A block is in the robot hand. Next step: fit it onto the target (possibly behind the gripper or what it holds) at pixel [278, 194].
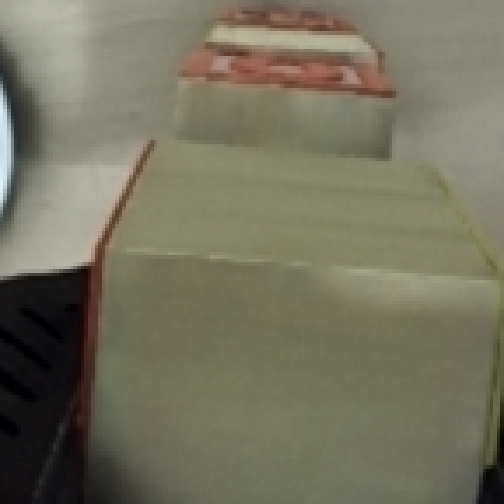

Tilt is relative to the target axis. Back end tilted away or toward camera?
away
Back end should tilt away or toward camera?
toward
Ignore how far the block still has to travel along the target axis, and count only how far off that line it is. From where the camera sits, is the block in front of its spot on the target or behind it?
behind
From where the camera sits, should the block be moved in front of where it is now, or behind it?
in front
